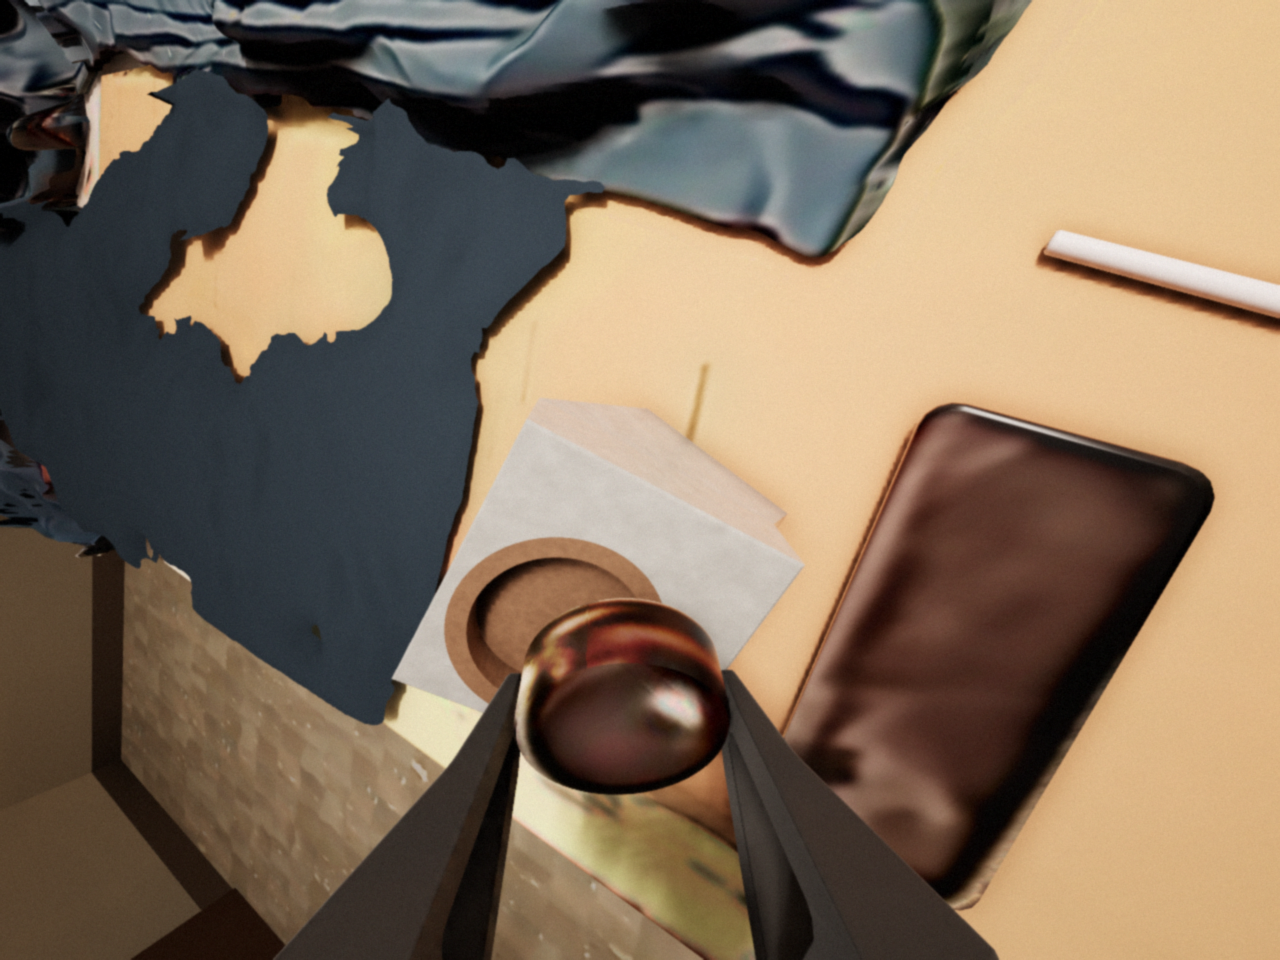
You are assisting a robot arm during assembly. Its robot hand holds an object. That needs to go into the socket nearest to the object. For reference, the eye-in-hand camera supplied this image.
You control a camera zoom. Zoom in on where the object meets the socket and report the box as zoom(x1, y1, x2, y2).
zoom(400, 310, 980, 890)
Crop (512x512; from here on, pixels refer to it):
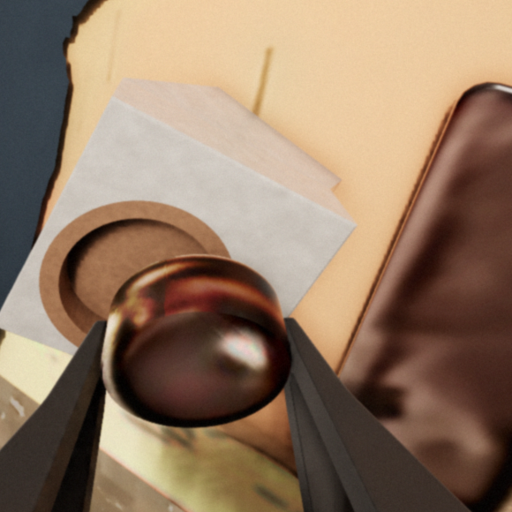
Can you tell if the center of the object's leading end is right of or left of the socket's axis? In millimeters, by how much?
19.1 mm right
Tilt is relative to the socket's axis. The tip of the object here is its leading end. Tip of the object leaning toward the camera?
Yes
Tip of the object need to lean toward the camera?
No
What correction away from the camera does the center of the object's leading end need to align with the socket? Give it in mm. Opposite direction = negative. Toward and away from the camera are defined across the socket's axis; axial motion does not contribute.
1.5
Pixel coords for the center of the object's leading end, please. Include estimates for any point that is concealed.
(195, 316)
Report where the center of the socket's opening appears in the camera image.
(139, 288)
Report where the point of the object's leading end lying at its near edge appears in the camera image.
(200, 253)
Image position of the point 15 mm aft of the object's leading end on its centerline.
(196, 359)
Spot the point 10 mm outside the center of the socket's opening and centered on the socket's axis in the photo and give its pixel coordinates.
(136, 307)
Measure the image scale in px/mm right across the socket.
2.9
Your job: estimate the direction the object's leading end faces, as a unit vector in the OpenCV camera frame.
[-0.05, -0.50, 0.87]
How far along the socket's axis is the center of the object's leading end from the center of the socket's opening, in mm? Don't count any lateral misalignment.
16.3 mm
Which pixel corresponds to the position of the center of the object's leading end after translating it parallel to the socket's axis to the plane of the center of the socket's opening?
(193, 284)
